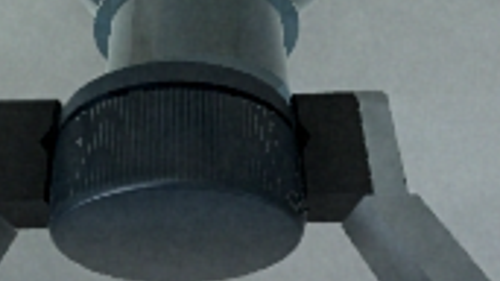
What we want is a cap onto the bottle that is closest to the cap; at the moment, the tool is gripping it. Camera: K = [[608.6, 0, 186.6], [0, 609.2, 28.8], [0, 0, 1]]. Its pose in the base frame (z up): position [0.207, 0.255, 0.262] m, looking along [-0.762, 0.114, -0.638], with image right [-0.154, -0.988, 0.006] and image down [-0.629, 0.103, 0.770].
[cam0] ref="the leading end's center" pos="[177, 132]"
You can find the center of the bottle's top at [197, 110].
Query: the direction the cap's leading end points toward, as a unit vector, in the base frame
[-0.02, 0.00, -1.00]

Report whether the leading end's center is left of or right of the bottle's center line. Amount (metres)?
left, 0.0035 m

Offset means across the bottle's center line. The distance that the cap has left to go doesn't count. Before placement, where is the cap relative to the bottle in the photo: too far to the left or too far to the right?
It's too far to the left.

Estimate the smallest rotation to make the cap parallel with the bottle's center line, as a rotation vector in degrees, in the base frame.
[0, -1, 0]

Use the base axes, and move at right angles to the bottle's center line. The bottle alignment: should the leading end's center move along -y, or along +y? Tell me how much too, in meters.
-y, 0.0034 m

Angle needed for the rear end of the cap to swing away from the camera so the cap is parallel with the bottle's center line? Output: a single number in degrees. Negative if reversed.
1

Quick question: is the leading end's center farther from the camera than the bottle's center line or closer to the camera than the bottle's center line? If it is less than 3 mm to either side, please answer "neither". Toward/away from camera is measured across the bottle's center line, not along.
neither

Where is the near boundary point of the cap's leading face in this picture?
[175, 60]

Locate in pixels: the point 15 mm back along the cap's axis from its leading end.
[177, 217]

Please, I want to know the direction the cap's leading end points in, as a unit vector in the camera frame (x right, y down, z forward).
[-0.01, -0.76, 0.65]

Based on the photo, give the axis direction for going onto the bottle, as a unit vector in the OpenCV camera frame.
[-0.01, -0.77, 0.64]

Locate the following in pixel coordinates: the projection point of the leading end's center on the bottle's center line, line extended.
[198, 133]

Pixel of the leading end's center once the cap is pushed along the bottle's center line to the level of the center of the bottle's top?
[177, 109]
